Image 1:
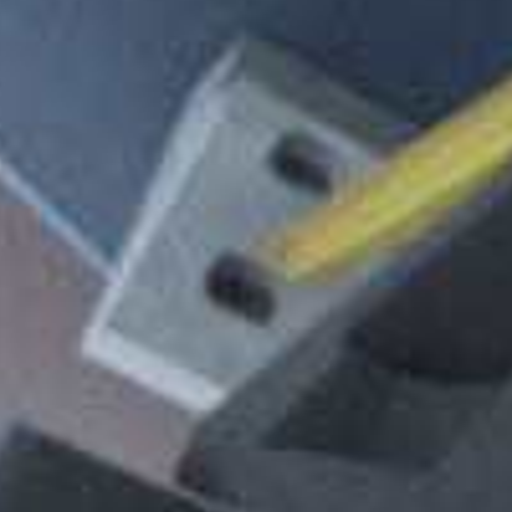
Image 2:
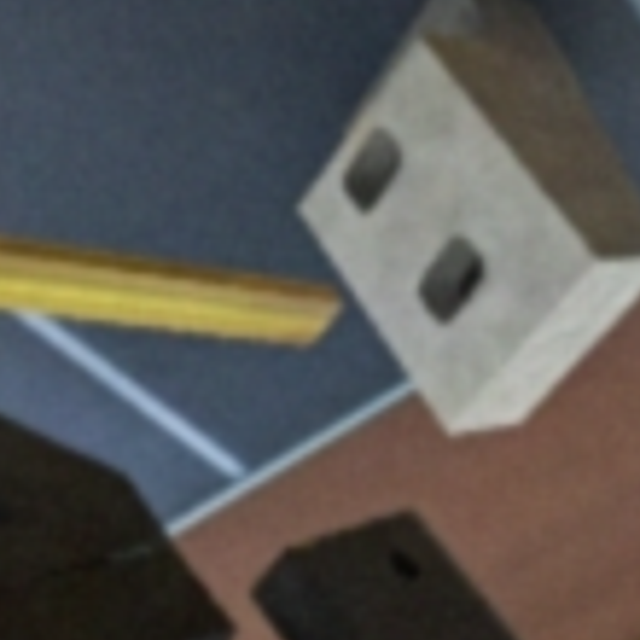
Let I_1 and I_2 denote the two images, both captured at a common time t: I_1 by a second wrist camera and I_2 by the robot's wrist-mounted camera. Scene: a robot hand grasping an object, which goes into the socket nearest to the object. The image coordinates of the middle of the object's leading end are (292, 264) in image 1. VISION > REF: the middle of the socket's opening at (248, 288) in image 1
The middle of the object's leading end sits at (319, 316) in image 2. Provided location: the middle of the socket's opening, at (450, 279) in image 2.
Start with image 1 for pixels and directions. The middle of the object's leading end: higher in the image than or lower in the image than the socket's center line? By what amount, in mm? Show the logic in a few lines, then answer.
Leading end at (292, 264), socket at (248, 288)
Gap along the axis ≈ 33.2 mm
Pushed straight in, it lands at (232, 310)
Its miss has a component of 23.4 px down in the image
Scale that way ≈ 5.62 px/mm
Offset = 23.4 / 5.62 = 4.2 mm
Answer: 4.2 mm lower
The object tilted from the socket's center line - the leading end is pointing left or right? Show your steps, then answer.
Leading end at (292, 264)
50 mm back along its center line: (463, 154)
If it were straight, that would be at (416, 170)
The difference has a component of 49.0 px right
At about 7.28 px/mm, that's 49.0 / 7.28 = 6.7 mm
Its rear end leans asin(6.7 / 50) = 8° that way, so its leading end points left
Answer: Left
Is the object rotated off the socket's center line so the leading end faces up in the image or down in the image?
Down
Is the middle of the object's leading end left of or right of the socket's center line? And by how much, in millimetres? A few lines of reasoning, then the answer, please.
Leading end at (292, 264), socket at (248, 288)
Gap along the axis ≈ 33.2 mm
Pushed straight in, it lands at (232, 310)
Its miss has a component of 15.1 px left
Scale that way ≈ 5.62 px/mm
Offset = 15.1 / 5.62 = 2.7 mm
Answer: 2.7 mm left
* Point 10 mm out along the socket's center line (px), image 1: (265, 275)
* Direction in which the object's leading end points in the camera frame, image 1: [-0.57, 0.38, 0.73]
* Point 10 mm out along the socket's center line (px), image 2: (410, 282)
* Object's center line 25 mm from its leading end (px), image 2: (193, 299)
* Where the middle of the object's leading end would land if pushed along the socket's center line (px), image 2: (463, 305)
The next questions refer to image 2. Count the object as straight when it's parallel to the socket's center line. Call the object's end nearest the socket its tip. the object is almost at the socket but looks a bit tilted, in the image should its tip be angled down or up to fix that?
its tip should be angled up.
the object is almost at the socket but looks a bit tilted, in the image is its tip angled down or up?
its tip is angled down.
